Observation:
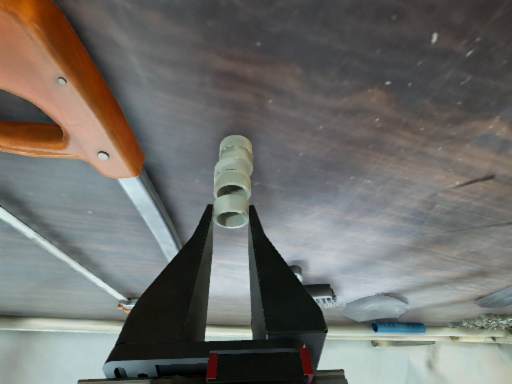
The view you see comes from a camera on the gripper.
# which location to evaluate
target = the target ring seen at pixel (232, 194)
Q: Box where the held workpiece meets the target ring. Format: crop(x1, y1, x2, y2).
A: crop(190, 160, 290, 260)
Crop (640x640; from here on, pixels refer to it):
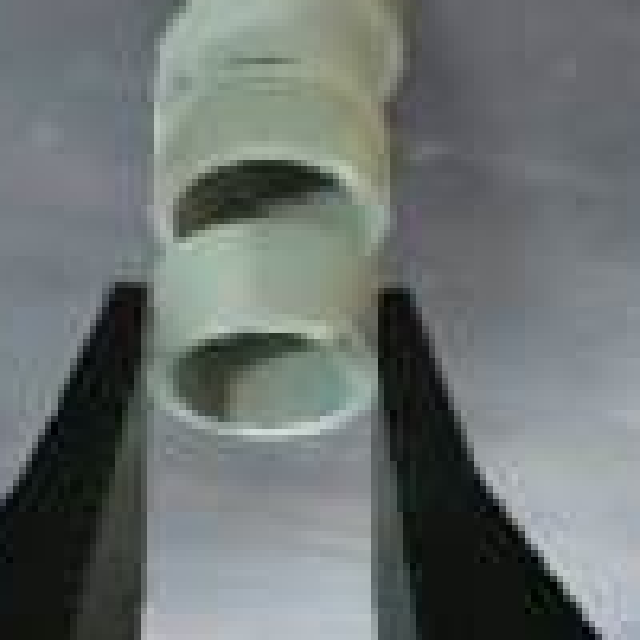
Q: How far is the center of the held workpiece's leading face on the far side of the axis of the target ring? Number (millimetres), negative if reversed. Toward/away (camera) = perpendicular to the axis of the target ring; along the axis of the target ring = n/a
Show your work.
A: Leading end at (268, 284), target ring at (270, 221)
Gap along the axis ≈ 1.3 mm
Pushed straight on, it lands at (268, 272)
Its miss has a component of 50.8 px away from the camera
Scale that way ≈ 6.71 px/mm
Offset = 50.8 / 6.71 = 7.6 mm
=> +7.6
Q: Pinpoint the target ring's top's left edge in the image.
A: (149, 219)
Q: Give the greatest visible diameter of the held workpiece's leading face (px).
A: 231
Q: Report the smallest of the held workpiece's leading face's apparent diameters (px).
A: 126
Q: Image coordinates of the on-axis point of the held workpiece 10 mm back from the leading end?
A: (265, 378)
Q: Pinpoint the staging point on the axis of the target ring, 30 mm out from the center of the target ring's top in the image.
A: (264, 522)
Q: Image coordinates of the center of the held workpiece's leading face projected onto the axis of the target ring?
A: (270, 233)
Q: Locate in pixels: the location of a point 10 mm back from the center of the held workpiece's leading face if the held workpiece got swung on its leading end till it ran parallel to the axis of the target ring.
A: (266, 375)
